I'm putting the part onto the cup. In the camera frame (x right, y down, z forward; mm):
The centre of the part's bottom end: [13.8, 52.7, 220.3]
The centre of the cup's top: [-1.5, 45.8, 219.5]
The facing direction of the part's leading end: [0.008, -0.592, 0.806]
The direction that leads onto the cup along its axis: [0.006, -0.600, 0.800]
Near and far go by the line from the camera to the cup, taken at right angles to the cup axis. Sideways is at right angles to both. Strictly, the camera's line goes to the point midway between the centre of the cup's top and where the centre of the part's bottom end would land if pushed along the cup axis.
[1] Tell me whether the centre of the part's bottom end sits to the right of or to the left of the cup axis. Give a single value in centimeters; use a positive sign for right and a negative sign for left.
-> 1.51
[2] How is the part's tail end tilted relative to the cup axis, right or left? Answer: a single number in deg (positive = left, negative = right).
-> 0
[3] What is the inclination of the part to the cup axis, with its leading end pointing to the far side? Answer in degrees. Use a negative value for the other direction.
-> 1
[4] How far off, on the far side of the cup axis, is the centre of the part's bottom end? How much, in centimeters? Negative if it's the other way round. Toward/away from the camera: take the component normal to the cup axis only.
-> 0.65
